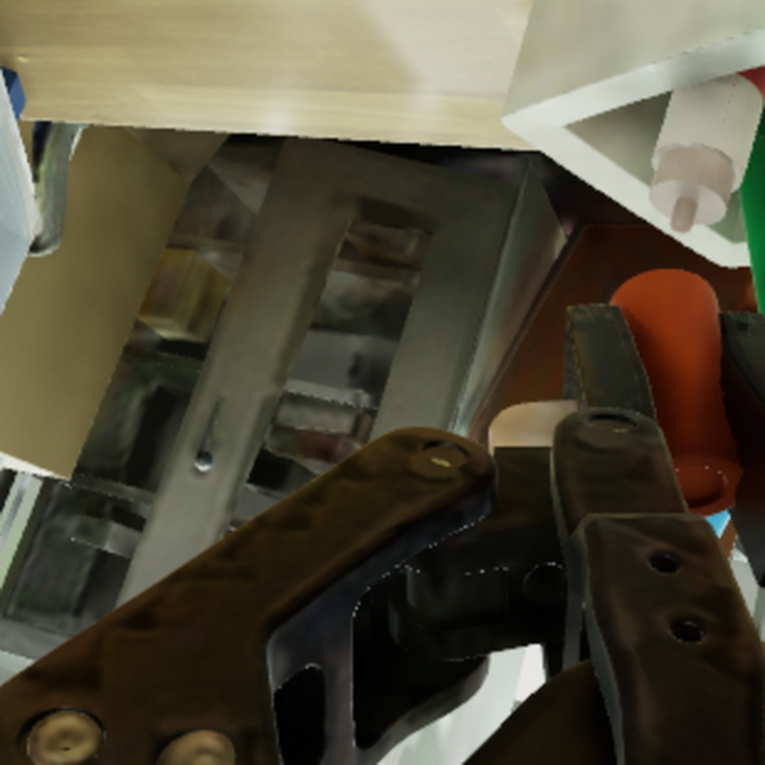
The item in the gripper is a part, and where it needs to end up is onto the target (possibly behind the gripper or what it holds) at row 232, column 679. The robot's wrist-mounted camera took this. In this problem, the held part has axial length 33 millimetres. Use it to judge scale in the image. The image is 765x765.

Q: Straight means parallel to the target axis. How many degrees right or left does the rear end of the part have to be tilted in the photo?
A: 15° left.
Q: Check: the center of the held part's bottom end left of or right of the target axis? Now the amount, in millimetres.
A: 0.0 mm
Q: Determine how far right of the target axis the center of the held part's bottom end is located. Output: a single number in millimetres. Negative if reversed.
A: 0.0
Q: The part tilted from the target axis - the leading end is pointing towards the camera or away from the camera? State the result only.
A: Away
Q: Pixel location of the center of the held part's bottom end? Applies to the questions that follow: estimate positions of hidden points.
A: (662, 306)
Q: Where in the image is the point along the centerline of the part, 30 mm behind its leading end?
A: (689, 469)
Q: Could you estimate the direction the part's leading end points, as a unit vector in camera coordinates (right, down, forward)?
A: [0.02, -0.68, 0.73]
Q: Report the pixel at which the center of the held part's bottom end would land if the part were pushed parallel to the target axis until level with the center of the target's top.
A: (679, 232)
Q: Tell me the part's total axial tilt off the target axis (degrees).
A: 31°
